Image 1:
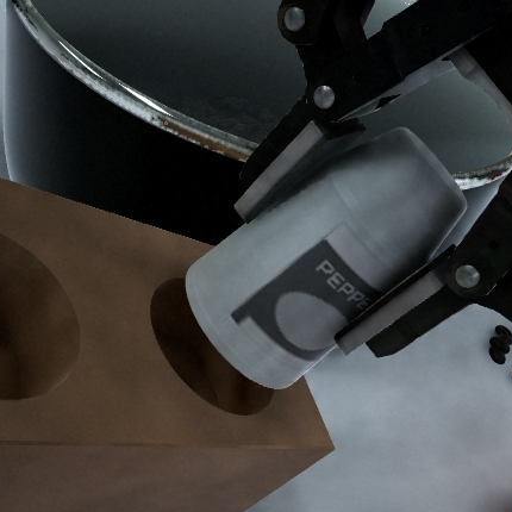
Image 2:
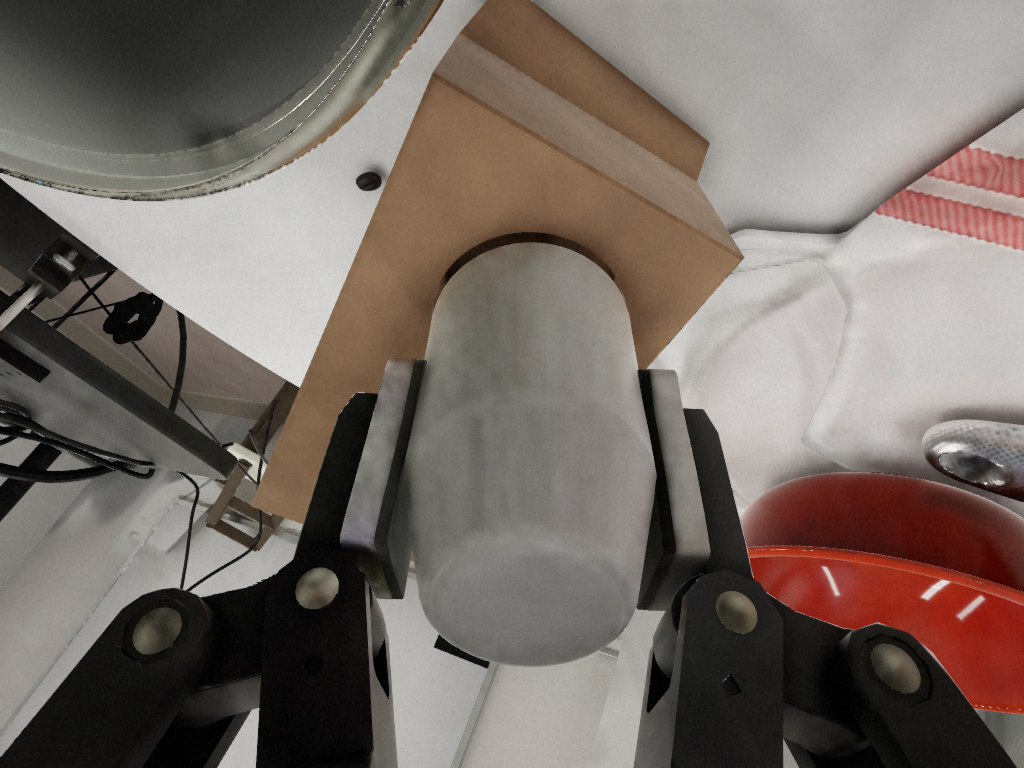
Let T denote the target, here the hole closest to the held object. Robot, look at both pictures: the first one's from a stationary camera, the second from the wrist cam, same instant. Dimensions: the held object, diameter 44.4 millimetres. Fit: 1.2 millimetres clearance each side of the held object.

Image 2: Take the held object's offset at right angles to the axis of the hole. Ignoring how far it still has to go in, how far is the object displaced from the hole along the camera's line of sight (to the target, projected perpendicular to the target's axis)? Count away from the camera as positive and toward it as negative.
-3 mm
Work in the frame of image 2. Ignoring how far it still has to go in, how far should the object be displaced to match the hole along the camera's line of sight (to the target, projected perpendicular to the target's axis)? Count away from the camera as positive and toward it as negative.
+3 mm
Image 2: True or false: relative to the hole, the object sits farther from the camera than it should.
False
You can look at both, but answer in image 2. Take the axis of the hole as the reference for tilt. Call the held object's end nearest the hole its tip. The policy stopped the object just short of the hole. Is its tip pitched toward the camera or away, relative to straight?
Its tip is pitched away from the camera.
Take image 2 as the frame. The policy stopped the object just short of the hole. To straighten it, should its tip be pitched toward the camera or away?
Its tip should be pitched toward the camera.
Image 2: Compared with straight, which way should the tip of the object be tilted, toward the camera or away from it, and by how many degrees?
Toward the camera, 5°
